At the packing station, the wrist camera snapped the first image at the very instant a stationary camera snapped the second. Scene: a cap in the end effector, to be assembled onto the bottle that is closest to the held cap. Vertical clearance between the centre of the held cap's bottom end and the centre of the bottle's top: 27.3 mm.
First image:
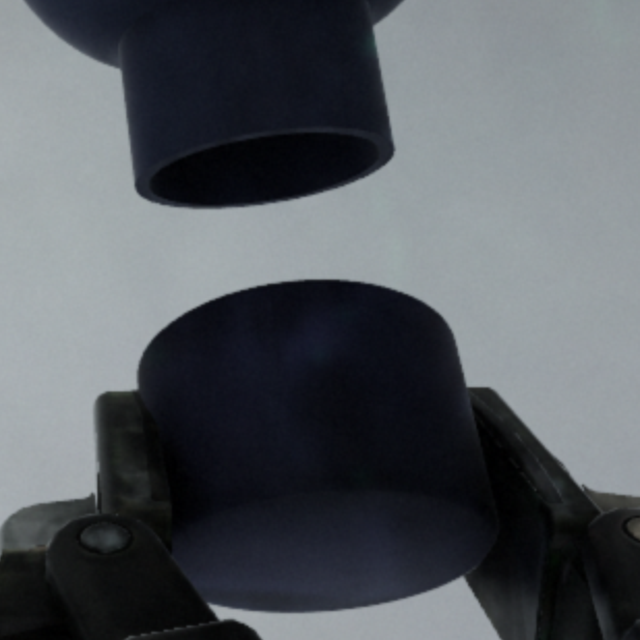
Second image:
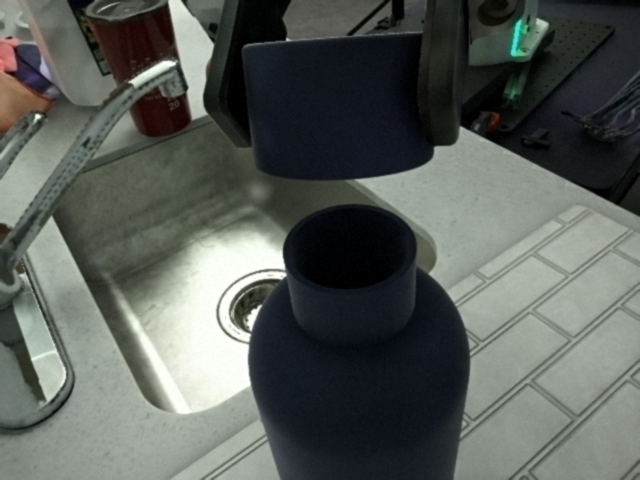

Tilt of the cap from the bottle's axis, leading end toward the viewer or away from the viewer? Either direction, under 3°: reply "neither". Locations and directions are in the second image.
toward
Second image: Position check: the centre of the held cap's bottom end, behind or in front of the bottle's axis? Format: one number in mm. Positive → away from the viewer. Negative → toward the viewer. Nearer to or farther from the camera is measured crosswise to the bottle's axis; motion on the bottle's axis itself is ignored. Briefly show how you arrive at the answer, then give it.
The second image: leading end at (343, 160), bottle at (348, 245)
The first image: leading end at (292, 362), bottle at (262, 172)
Let g be the gap along the axis, d the offset away from the second image's camera, and s the offset to the right in the second image
s ≈ 0.2 mm
In the second image it looks 20.3 mm out along the axis: 0.74 g + 0.67 d = 20.3
In the first image it looks 26.2 mm out along the axis: 0.96 g - 0.27 d - 0.02 s = 26.2
Solving: g = 27.3 mm, d = 0.1 mm
Answer: 0.1
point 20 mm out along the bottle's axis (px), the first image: (283, 310)
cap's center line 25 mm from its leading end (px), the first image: (318, 538)
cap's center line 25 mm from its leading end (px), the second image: (337, 50)
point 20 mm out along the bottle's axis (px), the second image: (344, 186)
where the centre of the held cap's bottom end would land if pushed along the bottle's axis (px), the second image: (349, 244)
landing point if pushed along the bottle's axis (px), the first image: (264, 171)
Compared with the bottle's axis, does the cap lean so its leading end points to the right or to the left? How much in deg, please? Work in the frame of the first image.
0°
